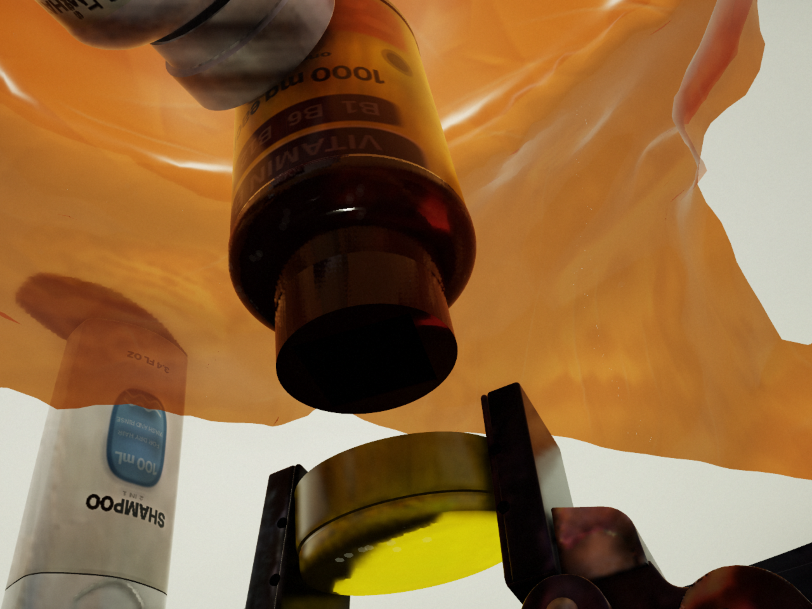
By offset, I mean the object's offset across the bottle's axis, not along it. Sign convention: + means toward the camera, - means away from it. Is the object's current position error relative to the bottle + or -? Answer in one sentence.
The error is -.
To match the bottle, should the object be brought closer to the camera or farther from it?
Closer
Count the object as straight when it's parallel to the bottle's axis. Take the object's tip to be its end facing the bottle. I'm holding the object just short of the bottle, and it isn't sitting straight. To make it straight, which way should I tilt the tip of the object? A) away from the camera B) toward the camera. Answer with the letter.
A
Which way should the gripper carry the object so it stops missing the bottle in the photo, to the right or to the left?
It should carry it to the left.
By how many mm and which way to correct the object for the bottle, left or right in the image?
3.4 mm left
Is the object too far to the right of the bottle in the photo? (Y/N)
Y
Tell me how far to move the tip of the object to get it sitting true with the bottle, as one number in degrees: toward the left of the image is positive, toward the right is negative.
-1.9°
